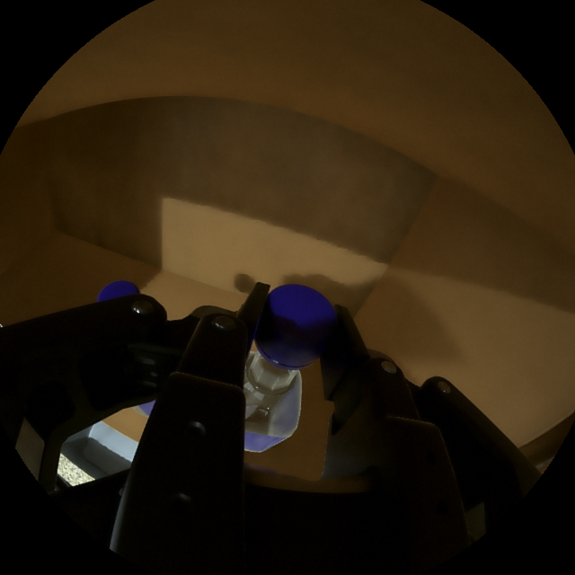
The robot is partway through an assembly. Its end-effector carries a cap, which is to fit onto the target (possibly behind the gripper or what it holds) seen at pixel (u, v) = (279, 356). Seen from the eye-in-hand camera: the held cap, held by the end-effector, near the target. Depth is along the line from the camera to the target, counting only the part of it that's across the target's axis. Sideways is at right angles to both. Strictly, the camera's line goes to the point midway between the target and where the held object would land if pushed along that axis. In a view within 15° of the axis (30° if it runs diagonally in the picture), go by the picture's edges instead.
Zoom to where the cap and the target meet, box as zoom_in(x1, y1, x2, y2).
zoom_in(220, 280, 360, 420)
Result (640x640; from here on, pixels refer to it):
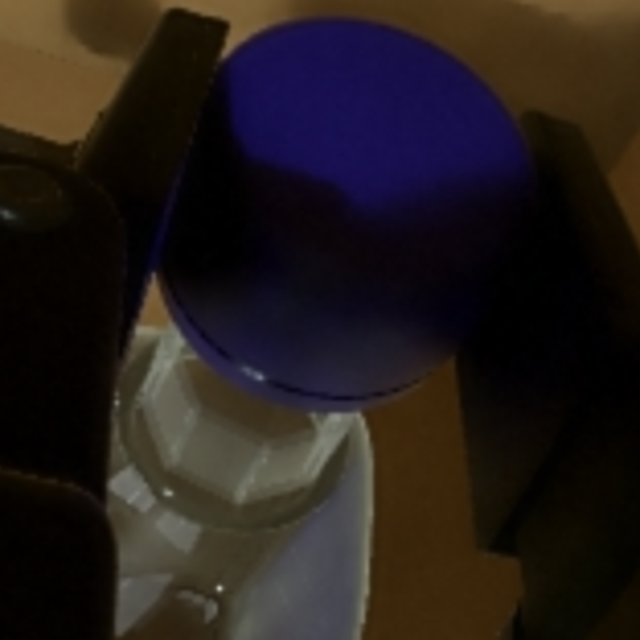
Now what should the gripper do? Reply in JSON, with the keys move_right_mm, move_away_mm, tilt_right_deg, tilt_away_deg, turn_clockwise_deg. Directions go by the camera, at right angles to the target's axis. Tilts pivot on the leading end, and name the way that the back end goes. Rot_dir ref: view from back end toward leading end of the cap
{"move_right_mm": 0.1, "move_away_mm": 5.6, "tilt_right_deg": -1, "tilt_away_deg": 6, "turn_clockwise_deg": 0}
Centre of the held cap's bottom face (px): [314, 262]
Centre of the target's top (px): [270, 351]
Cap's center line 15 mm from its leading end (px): [362, 172]
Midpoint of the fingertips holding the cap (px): [345, 158]
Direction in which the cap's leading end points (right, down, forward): [-0.26, 0.67, 0.70]
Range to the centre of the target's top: 11.8 cm
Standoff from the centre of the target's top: 24.8 mm
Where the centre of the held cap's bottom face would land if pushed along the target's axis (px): [251, 387]
